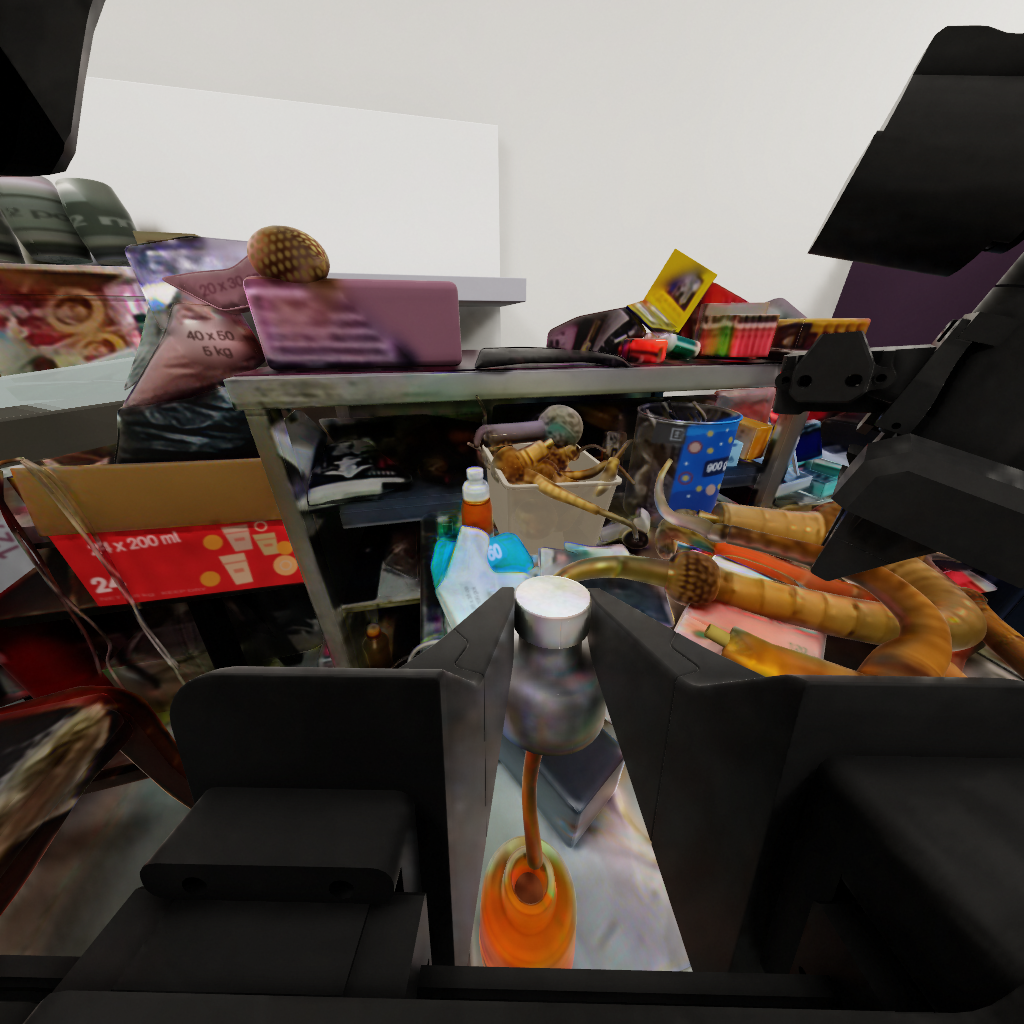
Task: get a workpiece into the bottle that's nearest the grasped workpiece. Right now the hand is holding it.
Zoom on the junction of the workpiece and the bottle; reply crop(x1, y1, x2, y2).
crop(460, 790, 610, 940)
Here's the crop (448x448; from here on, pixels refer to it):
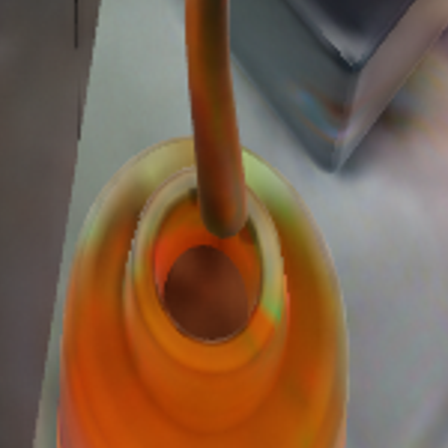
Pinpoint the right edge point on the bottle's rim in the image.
[262, 272]
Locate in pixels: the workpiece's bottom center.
[223, 210]
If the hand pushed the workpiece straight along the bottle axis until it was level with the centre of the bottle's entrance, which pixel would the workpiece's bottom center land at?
[223, 214]
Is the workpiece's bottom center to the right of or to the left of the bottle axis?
Right
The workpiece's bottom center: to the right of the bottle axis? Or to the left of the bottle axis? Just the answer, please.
Right
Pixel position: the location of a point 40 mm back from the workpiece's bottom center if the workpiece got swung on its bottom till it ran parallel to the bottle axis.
[232, 72]
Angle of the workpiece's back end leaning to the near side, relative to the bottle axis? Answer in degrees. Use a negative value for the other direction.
-8
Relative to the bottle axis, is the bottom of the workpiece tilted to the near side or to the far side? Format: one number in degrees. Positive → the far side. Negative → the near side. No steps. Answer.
-8
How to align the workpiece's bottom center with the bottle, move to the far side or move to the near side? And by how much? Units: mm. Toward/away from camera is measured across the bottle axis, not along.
Near side, 5.0 mm
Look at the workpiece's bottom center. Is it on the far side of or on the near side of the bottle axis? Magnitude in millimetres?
Far side, 5.0 mm
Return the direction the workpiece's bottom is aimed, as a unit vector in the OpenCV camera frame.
[-0.01, 0.94, 0.34]
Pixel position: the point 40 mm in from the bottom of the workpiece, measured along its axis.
[232, 19]
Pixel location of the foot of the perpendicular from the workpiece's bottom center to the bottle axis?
[207, 258]
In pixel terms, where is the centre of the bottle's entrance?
[207, 262]
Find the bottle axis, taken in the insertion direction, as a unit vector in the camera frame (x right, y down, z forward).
[0.00, 0.88, 0.47]
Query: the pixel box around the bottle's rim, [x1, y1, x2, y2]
[154, 191, 261, 339]
